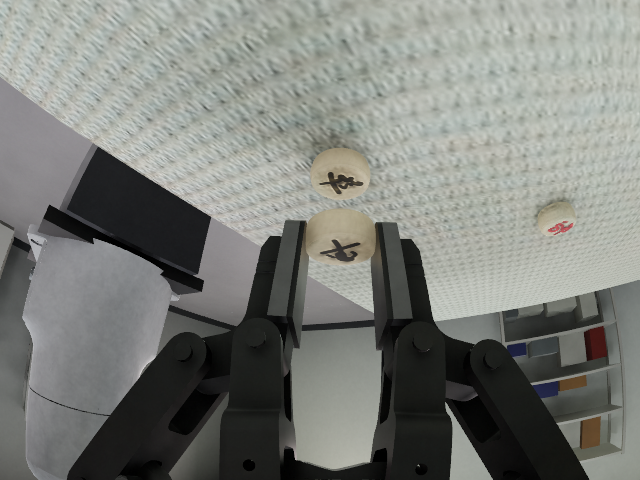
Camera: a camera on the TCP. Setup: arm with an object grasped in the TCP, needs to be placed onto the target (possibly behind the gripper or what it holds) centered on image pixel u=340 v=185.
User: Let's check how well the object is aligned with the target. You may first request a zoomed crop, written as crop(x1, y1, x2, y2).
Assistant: crop(240, 70, 430, 260)
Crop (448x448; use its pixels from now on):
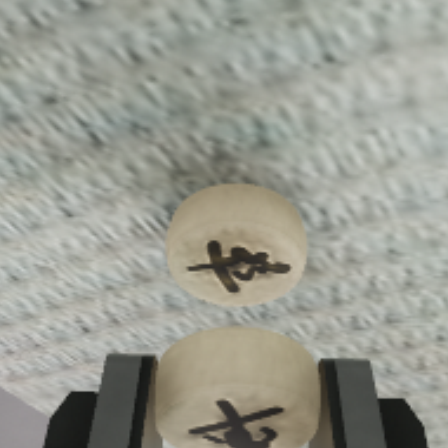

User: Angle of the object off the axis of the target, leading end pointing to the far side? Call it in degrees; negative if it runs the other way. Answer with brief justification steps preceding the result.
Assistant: If it were straight, the object would be seen about 60° from end-on
It's seen about 59° from end-on
Its rear end leans 60 - 59 = 1° to the near side, so its leading end points to the far side
Answer: 1

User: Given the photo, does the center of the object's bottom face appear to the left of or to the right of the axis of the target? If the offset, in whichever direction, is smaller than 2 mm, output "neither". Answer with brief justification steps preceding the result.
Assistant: Leading end at [237, 366], target at [236, 271]
Gap along the axis ≈ 22.7 mm
Pushed straight on, it lands at [240, 248]
Its miss has a component of 3.4 px right
Scale that way ≈ 5.87 px/mm
Offset = 3.4 / 5.87 = 0.6 mm
Answer: neither

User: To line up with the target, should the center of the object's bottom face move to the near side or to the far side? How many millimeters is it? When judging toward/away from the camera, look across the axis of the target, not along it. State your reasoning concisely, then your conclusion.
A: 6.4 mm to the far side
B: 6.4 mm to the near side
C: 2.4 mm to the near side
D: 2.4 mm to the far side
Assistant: Leading end at [237, 366], target at [236, 271]
Gap along the axis ≈ 22.7 mm
Pushed straight on, it lands at [240, 248]
Its miss has a component of 23.0 px to the near side
Scale that way ≈ 3.6 px/mm
Offset = 23.0 / 3.6 = 6.4 mm
Answer: A
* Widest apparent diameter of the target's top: 135 px
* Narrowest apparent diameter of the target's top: 82 px
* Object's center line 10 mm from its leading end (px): [236, 426]
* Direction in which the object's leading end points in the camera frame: [0.04, -0.88, 0.47]
